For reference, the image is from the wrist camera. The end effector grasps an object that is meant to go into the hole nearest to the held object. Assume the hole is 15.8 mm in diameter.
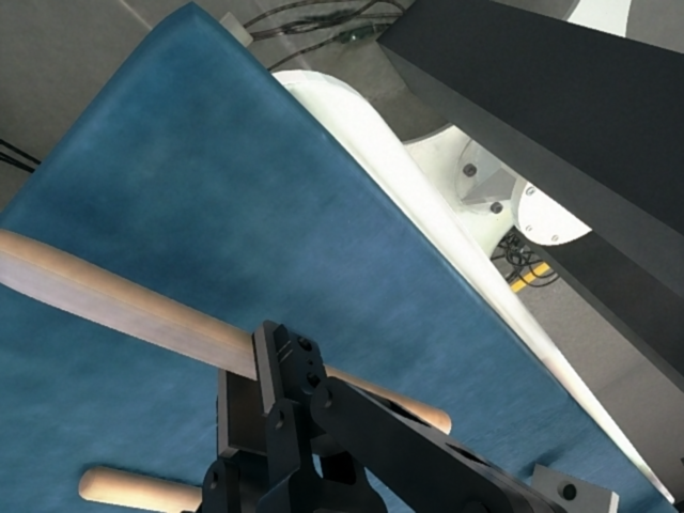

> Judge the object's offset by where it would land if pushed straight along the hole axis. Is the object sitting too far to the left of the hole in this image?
Yes
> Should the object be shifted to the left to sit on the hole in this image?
No
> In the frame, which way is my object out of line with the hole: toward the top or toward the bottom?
bottom
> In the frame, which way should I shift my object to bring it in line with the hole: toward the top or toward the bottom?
top
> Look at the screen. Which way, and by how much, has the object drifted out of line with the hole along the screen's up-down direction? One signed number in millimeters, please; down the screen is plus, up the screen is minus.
+4 mm
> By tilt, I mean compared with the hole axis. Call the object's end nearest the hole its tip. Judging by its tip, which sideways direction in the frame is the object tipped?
Right
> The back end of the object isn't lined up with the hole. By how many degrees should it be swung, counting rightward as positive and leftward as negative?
+8°
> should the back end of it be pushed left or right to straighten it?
right
